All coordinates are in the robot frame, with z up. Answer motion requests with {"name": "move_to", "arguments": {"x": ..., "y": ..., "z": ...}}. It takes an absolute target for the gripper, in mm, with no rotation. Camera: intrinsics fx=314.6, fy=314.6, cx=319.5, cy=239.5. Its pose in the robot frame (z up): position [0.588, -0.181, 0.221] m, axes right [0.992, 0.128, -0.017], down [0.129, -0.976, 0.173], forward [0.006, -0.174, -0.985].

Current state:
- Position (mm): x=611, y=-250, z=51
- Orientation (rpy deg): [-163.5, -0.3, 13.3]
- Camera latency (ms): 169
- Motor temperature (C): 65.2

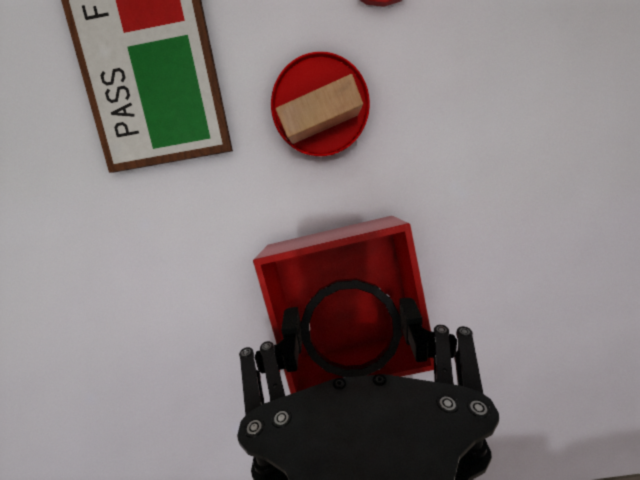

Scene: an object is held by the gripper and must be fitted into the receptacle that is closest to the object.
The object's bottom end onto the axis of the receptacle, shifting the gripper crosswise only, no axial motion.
{"name": "move_to", "arguments": {"x": 609, "y": -246, "z": 51}}
